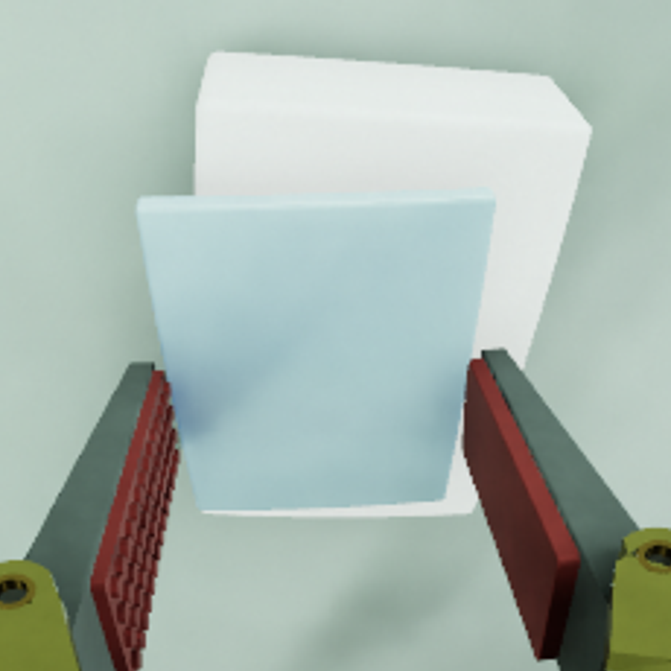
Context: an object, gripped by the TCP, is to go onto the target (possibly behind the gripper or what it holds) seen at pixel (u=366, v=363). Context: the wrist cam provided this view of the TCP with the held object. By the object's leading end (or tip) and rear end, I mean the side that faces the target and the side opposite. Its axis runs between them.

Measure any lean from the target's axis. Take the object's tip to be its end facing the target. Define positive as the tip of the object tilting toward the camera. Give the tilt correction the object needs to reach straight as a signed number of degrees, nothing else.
-4.1

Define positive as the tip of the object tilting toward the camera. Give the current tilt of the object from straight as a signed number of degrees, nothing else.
4.1

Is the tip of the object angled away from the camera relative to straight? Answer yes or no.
no

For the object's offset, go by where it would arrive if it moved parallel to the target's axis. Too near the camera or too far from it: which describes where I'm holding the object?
Too near the camera.

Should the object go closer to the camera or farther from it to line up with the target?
Farther

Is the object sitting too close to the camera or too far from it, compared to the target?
Too close

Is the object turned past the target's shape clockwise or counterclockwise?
counterclockwise

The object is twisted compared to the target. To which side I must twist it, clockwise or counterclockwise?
Clockwise

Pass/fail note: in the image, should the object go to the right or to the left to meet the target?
To the right
